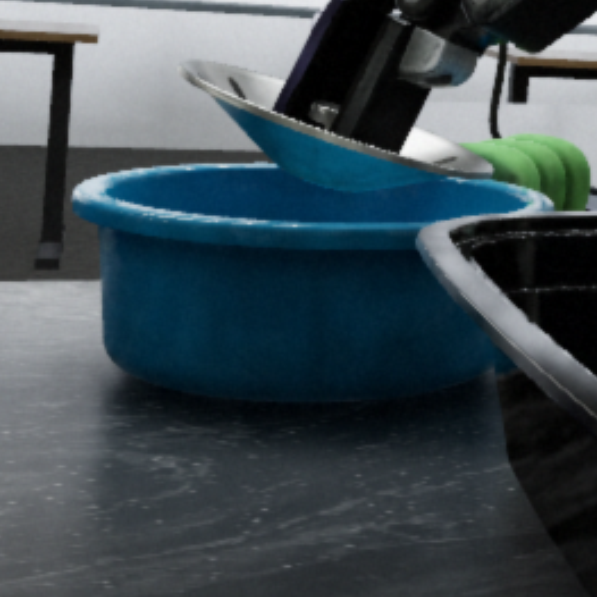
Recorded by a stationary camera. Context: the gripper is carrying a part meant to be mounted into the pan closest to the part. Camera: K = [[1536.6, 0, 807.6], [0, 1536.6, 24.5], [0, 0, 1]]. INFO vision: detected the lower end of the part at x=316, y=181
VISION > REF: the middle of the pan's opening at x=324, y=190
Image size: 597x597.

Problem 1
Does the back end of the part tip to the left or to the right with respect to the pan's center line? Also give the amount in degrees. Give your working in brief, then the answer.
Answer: Lower end at x=316, y=181
10 mm back along its center line: x=330, y=145
If it were straight, that would be at x=318, y=143
The difference has a component of 11.6 px to the right
At about 4.03 px/mm, that's 11.6 / 4.03 = 2.9 mm
Its back end leans asin(2.9 / 10) = 17° that way, so its lower end points to the left
So: Right, 17°

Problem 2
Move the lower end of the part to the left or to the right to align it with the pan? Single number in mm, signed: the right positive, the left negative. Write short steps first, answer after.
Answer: Lower end at x=316, y=181, pan at x=324, y=190
Gap along the axis ≈ 2.8 mm
Pushed straight in, it lands at x=315, y=192
Its miss has a component of 9.4 px to the left
Scale that way ≈ 4.01 px/mm
Offset = 9.4 / 4.01 = 2.3 mm
So: 2.3
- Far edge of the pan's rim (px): x=326, y=166
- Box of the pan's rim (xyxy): [104, 165, 529, 223]
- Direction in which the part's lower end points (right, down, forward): [-0.35, 0.93, -0.04]
